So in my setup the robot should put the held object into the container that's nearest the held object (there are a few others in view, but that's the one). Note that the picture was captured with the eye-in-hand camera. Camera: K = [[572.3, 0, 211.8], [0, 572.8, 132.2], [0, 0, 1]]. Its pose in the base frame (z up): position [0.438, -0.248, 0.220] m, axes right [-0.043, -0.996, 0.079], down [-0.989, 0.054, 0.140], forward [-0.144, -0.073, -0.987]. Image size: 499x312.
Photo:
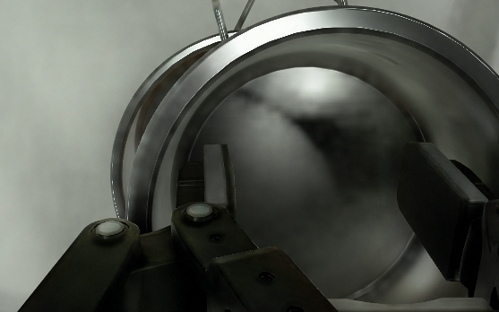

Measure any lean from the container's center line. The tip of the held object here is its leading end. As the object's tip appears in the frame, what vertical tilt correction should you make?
Tip tilted up
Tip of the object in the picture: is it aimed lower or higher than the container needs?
lower
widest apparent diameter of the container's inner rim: 269 px
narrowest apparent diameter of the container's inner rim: 261 px
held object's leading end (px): (304, 186)
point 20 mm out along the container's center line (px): (267, 190)
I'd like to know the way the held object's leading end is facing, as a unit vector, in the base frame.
[-0.05, -0.06, -1.00]
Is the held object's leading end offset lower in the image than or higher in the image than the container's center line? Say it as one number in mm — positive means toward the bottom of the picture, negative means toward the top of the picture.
1.6
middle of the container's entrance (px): (257, 175)
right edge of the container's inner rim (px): (388, 173)
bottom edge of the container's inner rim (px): (255, 304)
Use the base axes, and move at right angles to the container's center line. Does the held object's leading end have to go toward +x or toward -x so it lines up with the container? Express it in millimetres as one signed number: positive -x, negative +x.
-2.1
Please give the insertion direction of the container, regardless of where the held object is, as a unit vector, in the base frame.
[0.00, 0.00, -1.00]
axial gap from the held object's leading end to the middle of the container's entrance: 10.1 mm
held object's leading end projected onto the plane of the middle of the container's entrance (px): (297, 179)
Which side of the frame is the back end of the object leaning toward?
Left
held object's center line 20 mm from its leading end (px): (317, 200)
